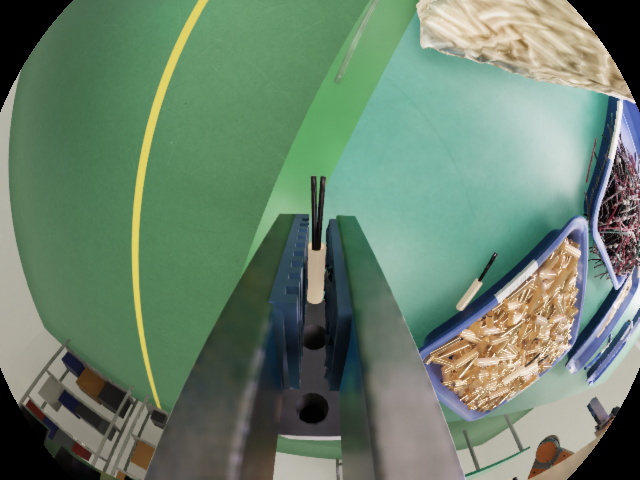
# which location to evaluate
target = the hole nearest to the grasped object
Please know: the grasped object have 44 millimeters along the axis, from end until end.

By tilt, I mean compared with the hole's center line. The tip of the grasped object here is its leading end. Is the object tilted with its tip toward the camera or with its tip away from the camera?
It's tilted 7° with its tip toward the camera.
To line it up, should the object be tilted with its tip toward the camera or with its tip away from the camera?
Tilt it 7° with its tip away from the camera.
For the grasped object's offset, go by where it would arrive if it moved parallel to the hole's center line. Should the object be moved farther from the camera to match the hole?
No
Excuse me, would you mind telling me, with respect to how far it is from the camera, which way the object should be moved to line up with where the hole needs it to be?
Nearer the camera
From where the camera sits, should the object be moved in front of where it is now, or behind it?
in front
